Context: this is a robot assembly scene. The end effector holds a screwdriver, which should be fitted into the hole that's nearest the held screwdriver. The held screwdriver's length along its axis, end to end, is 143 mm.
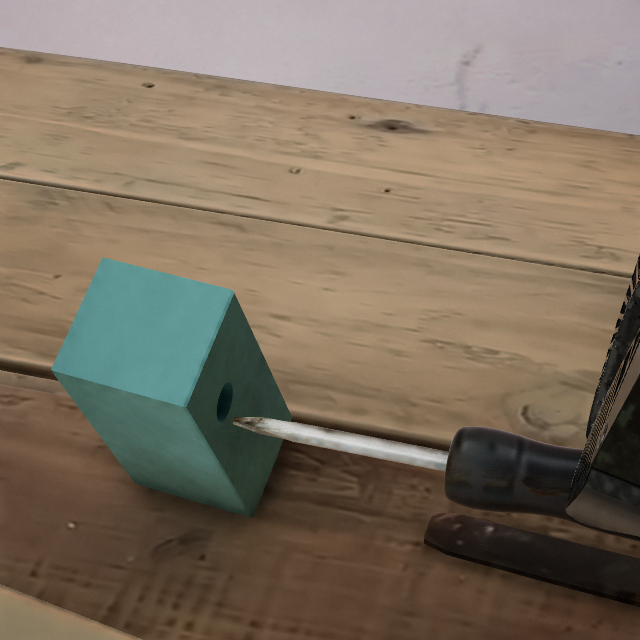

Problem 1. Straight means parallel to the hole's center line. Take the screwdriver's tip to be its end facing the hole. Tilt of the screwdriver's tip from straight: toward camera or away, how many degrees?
Toward, 4°
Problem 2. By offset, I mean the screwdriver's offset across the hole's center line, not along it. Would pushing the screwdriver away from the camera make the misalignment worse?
Yes
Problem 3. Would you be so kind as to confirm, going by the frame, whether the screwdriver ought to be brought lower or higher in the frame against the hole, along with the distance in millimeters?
Higher, 3.7 mm
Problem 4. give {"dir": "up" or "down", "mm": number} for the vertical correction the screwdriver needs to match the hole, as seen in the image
{"dir": "up", "mm": 3.7}
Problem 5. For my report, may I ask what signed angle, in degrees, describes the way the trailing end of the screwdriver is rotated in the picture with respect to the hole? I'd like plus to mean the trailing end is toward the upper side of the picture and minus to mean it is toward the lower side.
+4°
